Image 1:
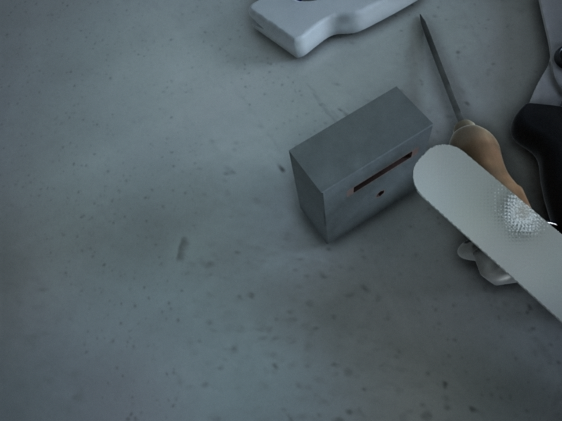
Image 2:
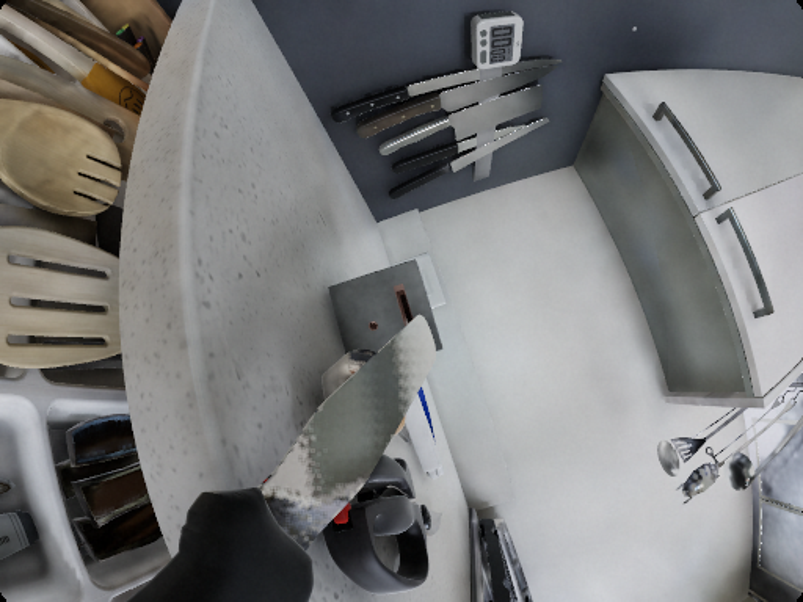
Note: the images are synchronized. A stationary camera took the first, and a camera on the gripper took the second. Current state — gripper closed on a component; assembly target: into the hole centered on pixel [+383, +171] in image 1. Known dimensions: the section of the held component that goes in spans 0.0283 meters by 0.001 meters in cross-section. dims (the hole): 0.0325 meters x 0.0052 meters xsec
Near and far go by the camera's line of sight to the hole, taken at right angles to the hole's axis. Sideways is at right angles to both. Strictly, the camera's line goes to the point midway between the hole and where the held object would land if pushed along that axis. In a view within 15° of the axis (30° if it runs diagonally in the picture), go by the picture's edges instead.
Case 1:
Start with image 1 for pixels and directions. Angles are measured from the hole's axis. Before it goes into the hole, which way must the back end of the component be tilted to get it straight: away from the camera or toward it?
The back end must be tilted 20° toward the camera.
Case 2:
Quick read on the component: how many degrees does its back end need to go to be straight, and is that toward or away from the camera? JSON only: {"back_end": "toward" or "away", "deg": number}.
{"back_end": "toward", "deg": 20}
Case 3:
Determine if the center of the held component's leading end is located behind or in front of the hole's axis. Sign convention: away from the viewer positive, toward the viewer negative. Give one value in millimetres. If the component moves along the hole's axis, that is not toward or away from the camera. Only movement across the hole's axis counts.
-5
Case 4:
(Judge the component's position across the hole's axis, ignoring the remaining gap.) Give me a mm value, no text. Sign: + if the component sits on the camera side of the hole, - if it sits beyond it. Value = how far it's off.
5
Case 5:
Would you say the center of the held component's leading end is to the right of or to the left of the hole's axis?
right
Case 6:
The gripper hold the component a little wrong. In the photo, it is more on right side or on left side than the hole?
Right side
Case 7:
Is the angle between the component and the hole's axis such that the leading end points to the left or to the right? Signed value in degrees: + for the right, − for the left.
-7
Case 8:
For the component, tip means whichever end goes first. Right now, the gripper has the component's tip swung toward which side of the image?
Left
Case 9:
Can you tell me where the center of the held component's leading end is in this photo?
(421, 155)
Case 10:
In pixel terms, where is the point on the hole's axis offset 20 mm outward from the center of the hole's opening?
(410, 204)
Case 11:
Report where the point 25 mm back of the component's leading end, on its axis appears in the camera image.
(466, 194)
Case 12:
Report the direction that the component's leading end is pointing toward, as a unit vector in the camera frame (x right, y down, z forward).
[-0.73, -0.67, 0.13]
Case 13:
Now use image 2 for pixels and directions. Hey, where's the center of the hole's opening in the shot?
(407, 315)
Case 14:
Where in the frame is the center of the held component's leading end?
(430, 332)
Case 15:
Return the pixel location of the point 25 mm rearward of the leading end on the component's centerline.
(419, 346)
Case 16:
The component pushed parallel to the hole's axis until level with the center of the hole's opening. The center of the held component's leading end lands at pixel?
(430, 332)
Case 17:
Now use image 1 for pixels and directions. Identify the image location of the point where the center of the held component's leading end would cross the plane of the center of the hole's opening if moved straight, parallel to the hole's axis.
(410, 143)
